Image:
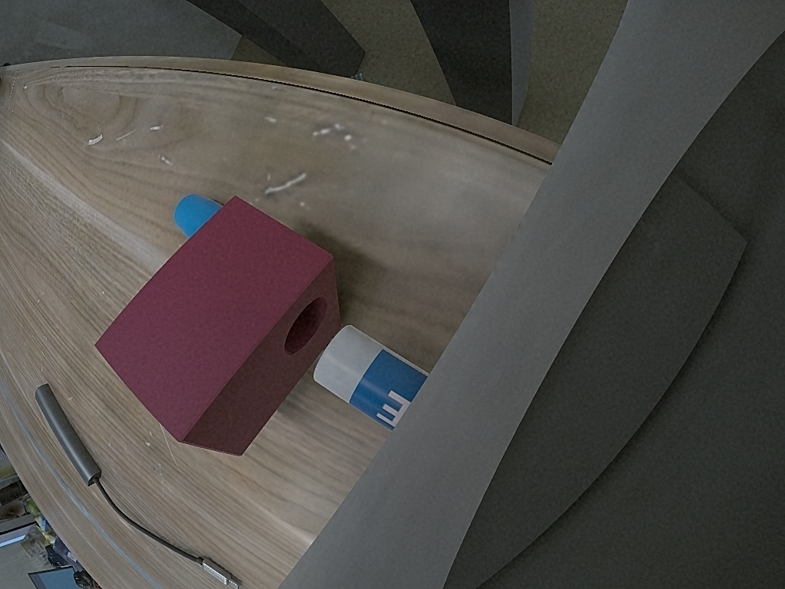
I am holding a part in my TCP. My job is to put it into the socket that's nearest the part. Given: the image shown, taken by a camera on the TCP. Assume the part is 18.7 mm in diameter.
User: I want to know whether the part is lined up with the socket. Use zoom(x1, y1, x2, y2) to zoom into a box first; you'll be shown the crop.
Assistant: zoom(230, 260, 430, 460)
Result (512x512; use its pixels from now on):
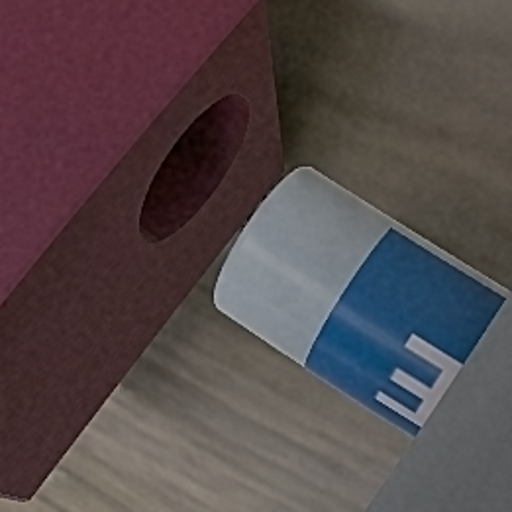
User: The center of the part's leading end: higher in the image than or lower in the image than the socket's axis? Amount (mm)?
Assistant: Lower, 2.0 mm
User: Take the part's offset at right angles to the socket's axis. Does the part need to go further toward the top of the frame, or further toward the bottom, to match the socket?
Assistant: Further toward the top
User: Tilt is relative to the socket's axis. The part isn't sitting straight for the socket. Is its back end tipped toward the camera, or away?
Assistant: Away
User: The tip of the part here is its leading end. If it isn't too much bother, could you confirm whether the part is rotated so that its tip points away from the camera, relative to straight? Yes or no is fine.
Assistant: No
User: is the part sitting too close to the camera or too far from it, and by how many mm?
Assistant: too close to the camera, 5.5 mm
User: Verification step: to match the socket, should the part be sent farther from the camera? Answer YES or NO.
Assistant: YES
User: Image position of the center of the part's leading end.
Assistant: (261, 235)
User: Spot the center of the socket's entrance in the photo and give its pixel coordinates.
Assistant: (196, 169)
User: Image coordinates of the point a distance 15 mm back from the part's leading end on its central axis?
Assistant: (376, 310)
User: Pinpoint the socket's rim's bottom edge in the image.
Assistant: (146, 242)
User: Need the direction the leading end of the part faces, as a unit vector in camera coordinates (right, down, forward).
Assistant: [-0.85, -0.51, 0.17]
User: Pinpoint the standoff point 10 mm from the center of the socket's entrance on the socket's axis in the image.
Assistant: (263, 215)
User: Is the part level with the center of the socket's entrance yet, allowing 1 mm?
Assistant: No
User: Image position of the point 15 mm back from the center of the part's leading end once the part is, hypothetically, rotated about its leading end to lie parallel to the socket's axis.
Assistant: (375, 312)
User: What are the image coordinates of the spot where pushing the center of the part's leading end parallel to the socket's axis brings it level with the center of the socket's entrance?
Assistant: (173, 174)
